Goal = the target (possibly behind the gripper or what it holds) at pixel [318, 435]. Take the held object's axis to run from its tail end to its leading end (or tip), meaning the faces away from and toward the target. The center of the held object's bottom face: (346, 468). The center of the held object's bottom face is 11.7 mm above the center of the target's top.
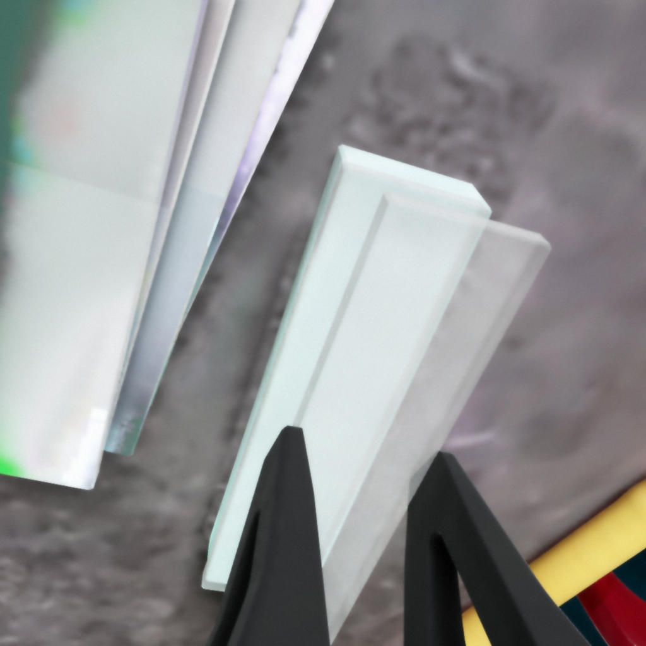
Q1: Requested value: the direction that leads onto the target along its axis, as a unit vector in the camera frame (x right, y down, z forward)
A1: [-0.07, -0.53, 0.84]

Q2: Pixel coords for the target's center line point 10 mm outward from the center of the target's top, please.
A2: (321, 467)

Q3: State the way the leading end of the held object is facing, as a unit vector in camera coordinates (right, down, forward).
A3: [-0.13, -0.54, 0.83]

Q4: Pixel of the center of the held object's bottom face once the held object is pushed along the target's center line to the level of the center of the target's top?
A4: (341, 430)

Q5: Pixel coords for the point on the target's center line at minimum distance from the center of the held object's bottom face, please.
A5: (322, 473)

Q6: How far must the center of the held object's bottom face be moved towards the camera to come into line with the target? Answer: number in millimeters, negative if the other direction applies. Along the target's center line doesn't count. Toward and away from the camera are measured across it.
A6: -0.6

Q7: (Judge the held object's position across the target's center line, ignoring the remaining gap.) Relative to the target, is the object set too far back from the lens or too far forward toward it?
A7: Too far forward toward the lens, 0.6 mm.

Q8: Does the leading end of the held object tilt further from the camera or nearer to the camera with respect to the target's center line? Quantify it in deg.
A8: nearer, 1 deg

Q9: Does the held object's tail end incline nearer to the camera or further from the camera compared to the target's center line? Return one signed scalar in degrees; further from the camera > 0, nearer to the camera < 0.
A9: 1

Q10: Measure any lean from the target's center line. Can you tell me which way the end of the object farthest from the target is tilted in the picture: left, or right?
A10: Right

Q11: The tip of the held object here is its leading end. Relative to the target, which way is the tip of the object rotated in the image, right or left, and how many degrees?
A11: Left, 3 degrees

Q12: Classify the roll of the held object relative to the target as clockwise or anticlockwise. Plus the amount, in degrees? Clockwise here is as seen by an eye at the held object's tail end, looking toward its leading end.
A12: clockwise, 1 deg
